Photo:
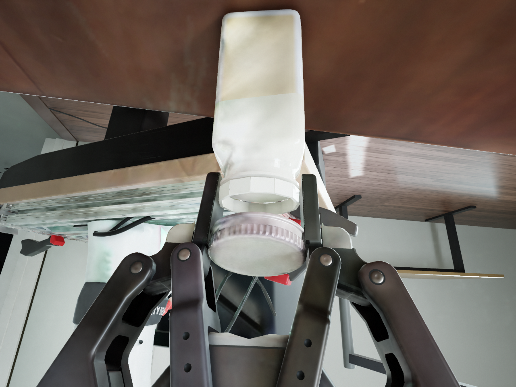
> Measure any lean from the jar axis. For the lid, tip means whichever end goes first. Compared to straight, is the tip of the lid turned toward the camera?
No

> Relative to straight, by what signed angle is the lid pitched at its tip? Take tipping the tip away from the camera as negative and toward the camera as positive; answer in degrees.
-18.3°

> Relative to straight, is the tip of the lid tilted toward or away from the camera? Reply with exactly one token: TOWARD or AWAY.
AWAY
